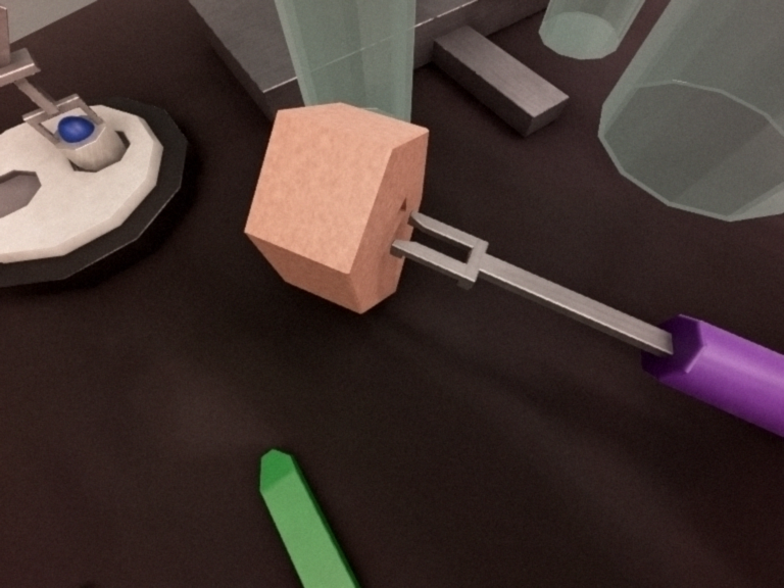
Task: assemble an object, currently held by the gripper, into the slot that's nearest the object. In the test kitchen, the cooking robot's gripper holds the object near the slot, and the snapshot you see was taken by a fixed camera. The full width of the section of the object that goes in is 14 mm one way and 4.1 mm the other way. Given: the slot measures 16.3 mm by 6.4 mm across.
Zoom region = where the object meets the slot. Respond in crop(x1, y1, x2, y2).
crop(330, 130, 650, 450)
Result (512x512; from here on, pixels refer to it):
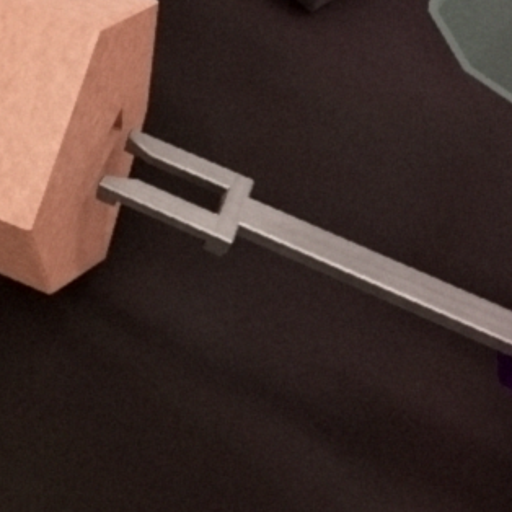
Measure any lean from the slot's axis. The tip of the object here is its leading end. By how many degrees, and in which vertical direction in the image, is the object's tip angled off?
3.2° up
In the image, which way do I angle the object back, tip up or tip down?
Tip down
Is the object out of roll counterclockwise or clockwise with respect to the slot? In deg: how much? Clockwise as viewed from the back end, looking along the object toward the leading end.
clockwise, 12.2°
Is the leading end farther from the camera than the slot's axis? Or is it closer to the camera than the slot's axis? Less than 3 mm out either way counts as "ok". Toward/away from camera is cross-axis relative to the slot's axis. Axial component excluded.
ok
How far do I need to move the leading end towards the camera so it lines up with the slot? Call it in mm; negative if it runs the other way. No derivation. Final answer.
-0.6
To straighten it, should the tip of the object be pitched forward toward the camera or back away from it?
The tip should be pitched back away from the camera.
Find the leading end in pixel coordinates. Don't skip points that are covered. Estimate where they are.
x=113, y=162
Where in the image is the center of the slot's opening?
x=102, y=155
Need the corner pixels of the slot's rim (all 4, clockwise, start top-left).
x=122, y=105, x=121, y=130, x=82, y=204, x=80, y=184
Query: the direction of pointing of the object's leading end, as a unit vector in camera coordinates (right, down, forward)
[-0.90, -0.42, 0.10]
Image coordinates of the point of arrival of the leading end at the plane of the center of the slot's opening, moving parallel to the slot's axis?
x=100, y=157
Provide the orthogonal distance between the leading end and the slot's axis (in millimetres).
0.7 mm
